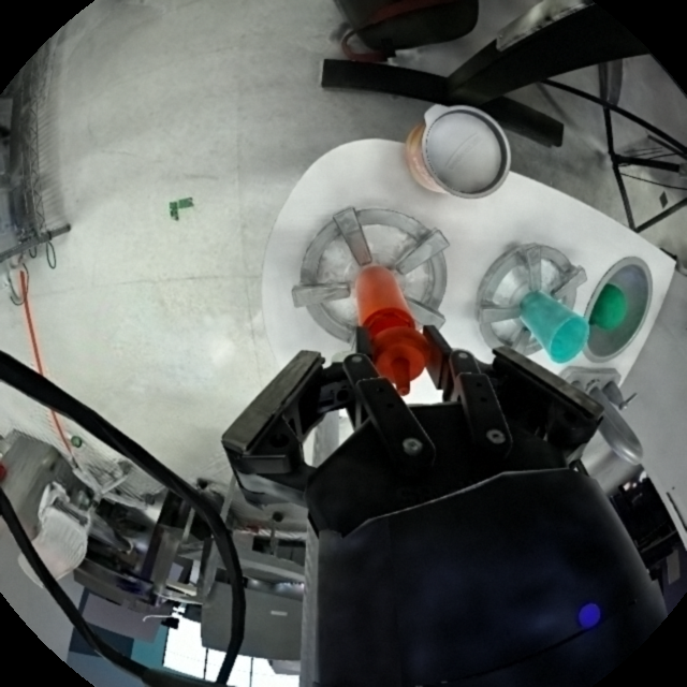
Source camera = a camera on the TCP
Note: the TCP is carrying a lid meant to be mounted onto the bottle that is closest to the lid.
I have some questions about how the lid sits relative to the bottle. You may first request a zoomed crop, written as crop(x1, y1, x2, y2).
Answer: crop(330, 300, 460, 430)
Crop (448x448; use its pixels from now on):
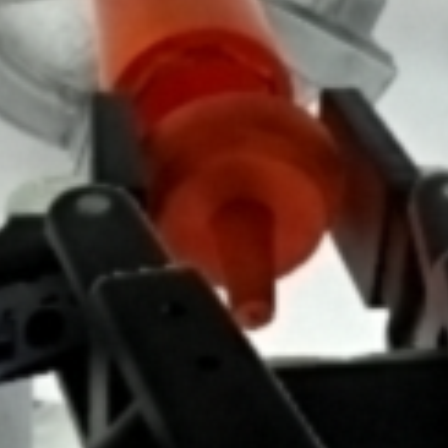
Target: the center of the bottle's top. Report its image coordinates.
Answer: [203, 124]
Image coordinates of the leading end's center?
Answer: [233, 179]
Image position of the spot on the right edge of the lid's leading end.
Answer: [337, 151]
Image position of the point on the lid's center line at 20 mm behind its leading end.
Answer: [251, 261]
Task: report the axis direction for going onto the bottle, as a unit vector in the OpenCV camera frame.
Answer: [-0.01, -0.54, 0.84]
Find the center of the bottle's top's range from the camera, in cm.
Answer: 17.9 cm
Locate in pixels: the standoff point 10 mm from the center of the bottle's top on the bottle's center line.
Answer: [212, 154]
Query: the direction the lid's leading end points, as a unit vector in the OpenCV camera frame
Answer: [0.01, -0.59, 0.81]
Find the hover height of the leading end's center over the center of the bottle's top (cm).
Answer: 1.8
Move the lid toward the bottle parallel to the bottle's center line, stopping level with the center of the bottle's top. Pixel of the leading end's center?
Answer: [216, 122]
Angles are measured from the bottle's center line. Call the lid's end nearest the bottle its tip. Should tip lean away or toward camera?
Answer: away
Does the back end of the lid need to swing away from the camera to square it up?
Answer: No
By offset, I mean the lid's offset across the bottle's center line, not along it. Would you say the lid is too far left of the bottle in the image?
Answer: No
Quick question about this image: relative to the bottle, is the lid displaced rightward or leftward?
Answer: It's displaced rightward.
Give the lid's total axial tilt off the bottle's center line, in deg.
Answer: 3.8
